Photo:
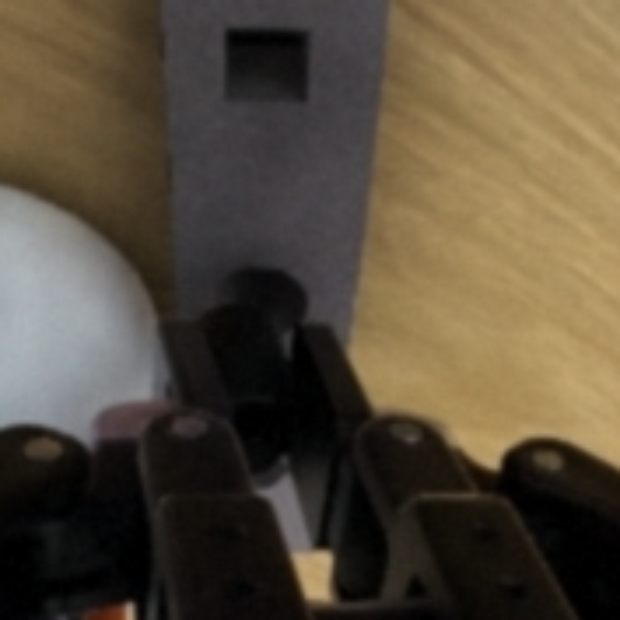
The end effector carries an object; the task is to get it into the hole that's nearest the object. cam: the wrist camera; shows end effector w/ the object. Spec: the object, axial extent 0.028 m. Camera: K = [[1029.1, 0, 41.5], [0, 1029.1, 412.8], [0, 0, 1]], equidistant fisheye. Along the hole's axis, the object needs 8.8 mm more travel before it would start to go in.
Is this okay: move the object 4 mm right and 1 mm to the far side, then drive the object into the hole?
Not yet. Swing the object's rear end 7 degrees left, pivoting on its leading end. Then make that move, and guide it straight in.
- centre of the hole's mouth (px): [258, 304]
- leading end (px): [235, 333]
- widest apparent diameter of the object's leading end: 89 px
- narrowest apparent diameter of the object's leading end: 62 px
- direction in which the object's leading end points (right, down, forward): [0.03, -0.77, 0.64]
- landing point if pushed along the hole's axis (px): [236, 297]
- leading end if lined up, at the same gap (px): [258, 339]
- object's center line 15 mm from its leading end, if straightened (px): [232, 398]
